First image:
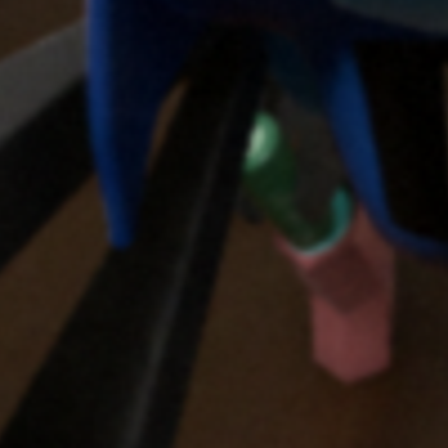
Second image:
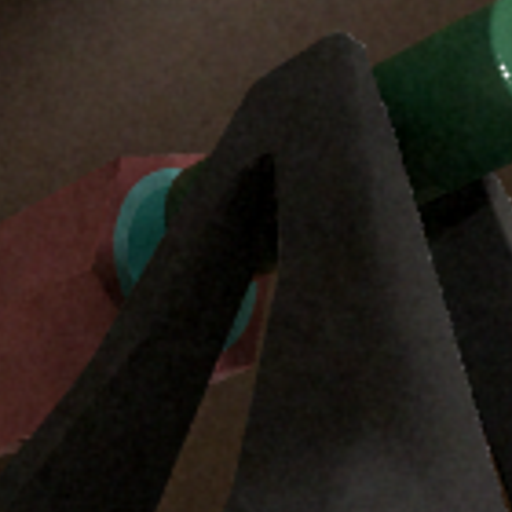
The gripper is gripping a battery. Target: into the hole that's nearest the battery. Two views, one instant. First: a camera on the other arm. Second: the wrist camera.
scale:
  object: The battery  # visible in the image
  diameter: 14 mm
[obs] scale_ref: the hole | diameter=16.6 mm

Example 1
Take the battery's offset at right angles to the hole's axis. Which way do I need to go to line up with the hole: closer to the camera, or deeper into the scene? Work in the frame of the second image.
Closer to the camera.
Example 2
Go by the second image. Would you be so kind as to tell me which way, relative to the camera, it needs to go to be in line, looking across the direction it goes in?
Toward the camera
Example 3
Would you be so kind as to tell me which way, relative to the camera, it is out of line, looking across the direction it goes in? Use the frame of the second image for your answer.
Away from the camera
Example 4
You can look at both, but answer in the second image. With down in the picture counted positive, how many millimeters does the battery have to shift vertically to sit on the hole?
2 mm
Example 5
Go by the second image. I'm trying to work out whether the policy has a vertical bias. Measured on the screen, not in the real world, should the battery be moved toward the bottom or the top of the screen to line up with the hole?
Bottom
